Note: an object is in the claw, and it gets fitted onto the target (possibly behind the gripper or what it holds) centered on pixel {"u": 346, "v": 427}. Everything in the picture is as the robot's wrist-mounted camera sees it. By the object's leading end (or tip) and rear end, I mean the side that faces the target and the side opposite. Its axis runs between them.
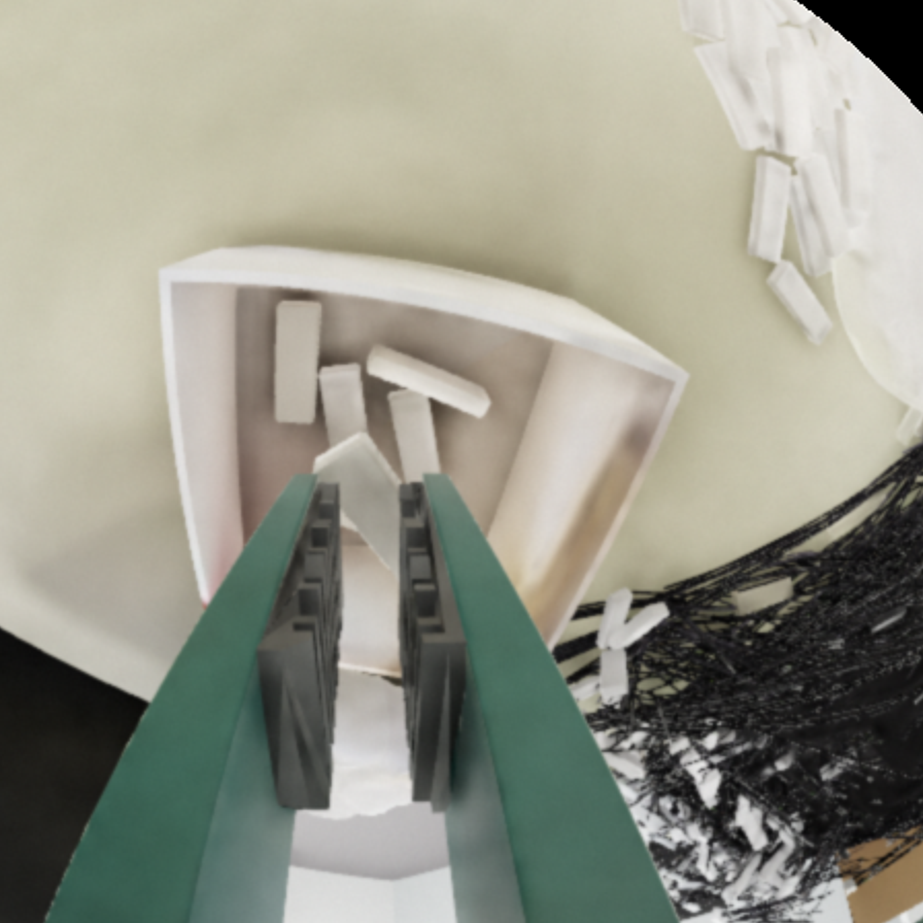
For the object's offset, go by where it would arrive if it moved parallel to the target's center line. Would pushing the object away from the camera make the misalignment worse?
No
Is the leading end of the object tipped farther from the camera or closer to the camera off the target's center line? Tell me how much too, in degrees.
farther, 2.2°
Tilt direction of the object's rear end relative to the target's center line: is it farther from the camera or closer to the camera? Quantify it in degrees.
closer, 2.2°
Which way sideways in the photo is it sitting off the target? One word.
right
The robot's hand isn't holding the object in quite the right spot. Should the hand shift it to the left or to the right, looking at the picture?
It should shift it to the left.
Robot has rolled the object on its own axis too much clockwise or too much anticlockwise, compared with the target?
anticlockwise
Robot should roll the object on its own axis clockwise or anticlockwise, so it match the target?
clockwise
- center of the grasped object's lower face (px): (387, 510)
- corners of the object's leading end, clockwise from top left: (312, 458), (364, 427), (452, 556), (407, 577)
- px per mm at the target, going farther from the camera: 3.3
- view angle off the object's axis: 33.3°
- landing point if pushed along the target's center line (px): (382, 409)
